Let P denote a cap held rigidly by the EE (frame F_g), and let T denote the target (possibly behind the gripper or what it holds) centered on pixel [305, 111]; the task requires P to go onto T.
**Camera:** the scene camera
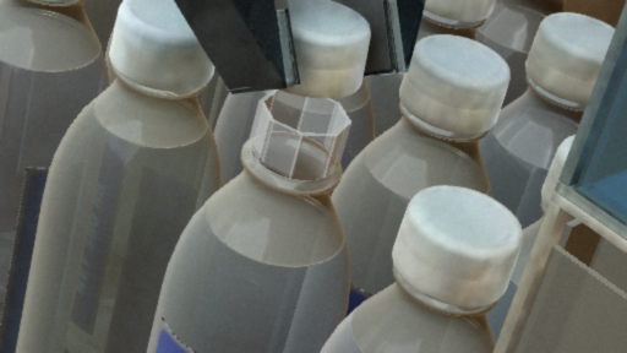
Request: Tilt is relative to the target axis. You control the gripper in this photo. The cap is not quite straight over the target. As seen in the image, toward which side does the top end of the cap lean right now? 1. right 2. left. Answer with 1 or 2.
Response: 2

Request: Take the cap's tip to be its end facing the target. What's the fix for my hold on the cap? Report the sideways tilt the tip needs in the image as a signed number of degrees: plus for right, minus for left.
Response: -4°

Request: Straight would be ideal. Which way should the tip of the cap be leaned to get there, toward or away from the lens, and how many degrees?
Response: Away from the lens, 5°

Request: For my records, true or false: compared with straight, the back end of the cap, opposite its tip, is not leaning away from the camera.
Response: False

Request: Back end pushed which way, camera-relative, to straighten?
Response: Toward the camera.

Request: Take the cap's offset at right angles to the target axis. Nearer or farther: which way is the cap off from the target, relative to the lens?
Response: Farther

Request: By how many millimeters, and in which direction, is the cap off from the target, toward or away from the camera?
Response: 5.4 mm away from the camera

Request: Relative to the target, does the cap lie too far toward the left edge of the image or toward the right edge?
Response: It lies too far toward the left edge.
